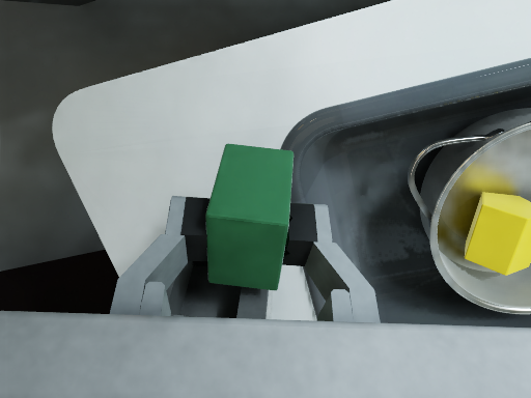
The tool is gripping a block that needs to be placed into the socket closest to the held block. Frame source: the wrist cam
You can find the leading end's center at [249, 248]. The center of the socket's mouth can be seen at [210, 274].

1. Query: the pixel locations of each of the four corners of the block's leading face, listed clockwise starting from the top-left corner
[224, 211], [283, 218], [277, 292], [207, 283]

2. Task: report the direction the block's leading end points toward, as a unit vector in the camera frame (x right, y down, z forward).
[-0.07, 0.72, 0.69]

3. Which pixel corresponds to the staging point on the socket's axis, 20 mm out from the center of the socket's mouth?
[206, 243]

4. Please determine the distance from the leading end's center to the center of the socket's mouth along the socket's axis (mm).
13.7 mm

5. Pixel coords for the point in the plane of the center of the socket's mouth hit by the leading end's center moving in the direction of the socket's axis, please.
[249, 268]

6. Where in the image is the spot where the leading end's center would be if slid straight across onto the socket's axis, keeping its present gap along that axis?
[207, 254]

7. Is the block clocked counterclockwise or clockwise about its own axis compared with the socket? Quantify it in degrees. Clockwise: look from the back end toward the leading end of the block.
0 degrees

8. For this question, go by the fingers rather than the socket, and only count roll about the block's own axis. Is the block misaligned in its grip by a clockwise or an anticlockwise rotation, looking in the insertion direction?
Clockwise

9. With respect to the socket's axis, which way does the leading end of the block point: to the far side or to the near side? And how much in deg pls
0 degrees

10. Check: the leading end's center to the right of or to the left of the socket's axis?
Right

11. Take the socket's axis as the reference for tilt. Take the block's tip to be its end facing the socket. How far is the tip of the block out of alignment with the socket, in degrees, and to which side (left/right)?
3 degrees, left

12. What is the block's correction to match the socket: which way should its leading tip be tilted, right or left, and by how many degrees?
Right, 3 degrees
